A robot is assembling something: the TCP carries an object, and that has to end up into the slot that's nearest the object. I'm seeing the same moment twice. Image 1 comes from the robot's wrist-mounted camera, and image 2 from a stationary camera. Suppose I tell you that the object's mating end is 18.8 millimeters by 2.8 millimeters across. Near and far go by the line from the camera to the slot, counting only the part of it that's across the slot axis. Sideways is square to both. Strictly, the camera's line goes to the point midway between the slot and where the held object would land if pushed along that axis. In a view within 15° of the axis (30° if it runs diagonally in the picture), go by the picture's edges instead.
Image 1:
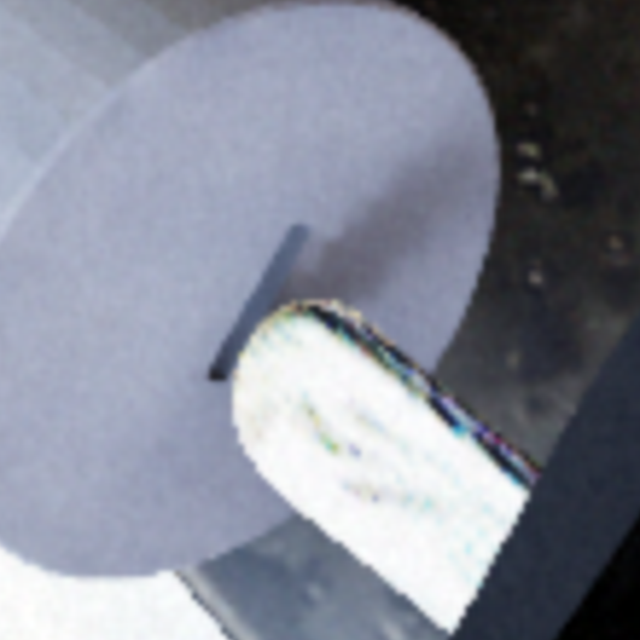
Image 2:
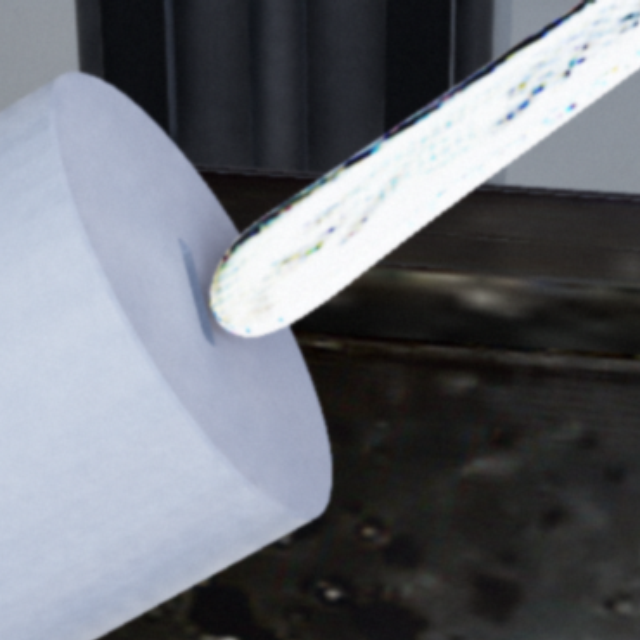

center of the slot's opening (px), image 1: (259, 302)
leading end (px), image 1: (252, 343)
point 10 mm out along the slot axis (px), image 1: (317, 350)
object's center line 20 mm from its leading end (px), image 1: (364, 440)
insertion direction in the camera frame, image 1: [-0.68, -0.40, 0.61]
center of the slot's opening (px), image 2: (196, 291)
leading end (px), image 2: (213, 313)
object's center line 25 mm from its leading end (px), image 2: (360, 212)
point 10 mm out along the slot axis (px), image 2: (258, 256)
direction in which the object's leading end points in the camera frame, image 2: [-0.77, 0.53, 0.36]
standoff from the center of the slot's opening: 1.2 mm
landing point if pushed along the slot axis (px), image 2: (206, 317)
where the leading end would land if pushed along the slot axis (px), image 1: (246, 338)
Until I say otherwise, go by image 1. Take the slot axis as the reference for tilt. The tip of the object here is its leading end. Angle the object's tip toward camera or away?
toward
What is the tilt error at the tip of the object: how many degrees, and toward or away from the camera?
5° away from the camera
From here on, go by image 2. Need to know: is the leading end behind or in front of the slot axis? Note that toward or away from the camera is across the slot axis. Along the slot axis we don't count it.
in front
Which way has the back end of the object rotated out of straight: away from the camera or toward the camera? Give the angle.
Toward the camera, 2°
